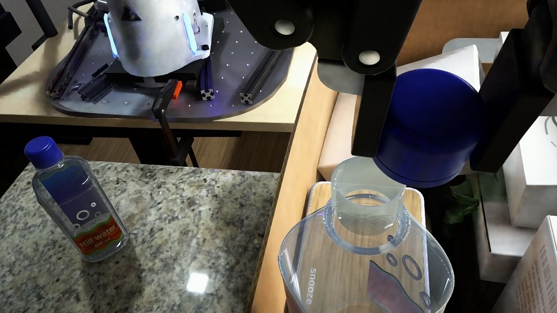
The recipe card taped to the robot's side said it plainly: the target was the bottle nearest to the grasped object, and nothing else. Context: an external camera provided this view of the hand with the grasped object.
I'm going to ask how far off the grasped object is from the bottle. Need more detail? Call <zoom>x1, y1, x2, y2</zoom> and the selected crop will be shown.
<zoom>300, 10, 550, 260</zoom>
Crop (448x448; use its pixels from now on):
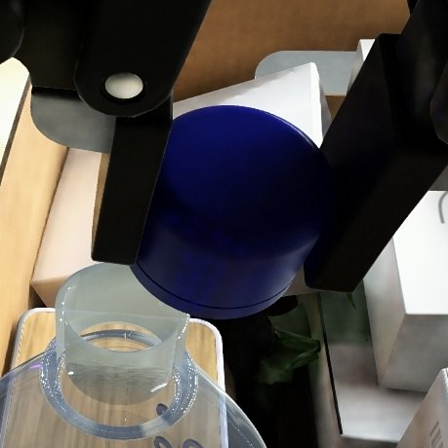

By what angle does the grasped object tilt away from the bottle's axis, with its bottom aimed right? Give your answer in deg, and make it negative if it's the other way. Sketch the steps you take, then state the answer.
Bottom at (208, 244)
20 mm back along its center line: (236, 175)
If it were straight, that would be at (223, 155)
The difference has a component of 14.4 px right
At about 6.62 px/mm, that's 14.4 / 6.62 = 2.2 mm
Its rear end leans asin(2.2 / 20) = 6° that way, so its bottom points left
So: -6

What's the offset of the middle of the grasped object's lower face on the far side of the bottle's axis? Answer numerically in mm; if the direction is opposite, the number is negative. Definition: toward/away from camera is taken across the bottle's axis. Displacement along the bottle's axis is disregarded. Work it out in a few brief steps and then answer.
Bottom at (208, 244), bottle at (121, 306)
Gap along the axis ≈ 12.5 mm
Pushed straight on, it lands at (199, 291)
Its miss has a component of 24.7 px farther from the camera
Scale that way ≈ 3.85 px/mm
Offset = 24.7 / 3.85 = 6.4 mm
So: 6.4

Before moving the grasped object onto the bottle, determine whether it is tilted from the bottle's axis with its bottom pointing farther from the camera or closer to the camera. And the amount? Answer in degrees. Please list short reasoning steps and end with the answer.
If it were straight, the grasped object would be seen about 47° from end-on
It's seen about 35° from end-on
Its rear end leans 47 - 35 = 12° closer to the camera, so its bottom points farther from the camera
So: Farther, 12 degrees

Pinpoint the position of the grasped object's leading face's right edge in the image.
(296, 259)

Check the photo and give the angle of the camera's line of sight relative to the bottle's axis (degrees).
42 degrees

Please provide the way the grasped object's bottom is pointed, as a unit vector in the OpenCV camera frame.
[0.05, 0.52, 0.85]

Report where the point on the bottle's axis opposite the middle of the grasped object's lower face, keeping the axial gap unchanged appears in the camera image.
(124, 260)
